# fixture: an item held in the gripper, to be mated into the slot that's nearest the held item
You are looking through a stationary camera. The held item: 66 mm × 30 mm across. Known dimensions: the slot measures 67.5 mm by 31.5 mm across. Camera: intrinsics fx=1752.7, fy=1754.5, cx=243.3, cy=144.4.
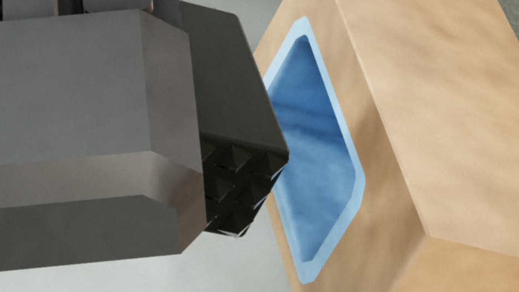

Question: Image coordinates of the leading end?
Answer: (241, 123)

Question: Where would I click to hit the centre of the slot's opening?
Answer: (303, 144)

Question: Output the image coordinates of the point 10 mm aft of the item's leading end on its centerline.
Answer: (208, 116)

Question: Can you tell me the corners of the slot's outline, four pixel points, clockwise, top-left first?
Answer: (303, 25), (359, 183), (304, 273), (255, 111)

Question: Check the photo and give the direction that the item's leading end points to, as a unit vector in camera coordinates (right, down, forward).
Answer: [0.88, 0.19, 0.44]

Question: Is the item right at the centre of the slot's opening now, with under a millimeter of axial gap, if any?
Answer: No

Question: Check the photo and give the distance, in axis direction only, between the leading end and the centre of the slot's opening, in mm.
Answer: 18.5 mm

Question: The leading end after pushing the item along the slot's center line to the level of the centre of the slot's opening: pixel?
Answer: (303, 139)

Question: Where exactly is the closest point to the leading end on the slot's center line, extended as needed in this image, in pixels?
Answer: (242, 129)

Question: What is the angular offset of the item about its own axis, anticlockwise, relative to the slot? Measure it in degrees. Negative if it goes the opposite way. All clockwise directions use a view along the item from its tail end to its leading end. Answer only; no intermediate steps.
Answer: 0

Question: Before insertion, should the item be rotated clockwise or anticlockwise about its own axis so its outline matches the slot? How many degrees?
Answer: 0 degrees

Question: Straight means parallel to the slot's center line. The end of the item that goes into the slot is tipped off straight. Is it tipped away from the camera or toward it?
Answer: away

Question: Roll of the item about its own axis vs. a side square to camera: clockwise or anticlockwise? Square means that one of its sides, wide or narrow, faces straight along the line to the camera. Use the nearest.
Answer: Clockwise

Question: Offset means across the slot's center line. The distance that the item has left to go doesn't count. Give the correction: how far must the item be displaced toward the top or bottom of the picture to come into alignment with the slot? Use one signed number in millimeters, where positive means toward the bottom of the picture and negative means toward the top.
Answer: +1.4 mm

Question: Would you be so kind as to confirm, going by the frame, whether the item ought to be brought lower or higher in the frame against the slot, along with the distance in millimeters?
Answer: Lower, 1.4 mm

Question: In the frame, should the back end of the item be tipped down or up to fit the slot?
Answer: up

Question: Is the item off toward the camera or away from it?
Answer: away
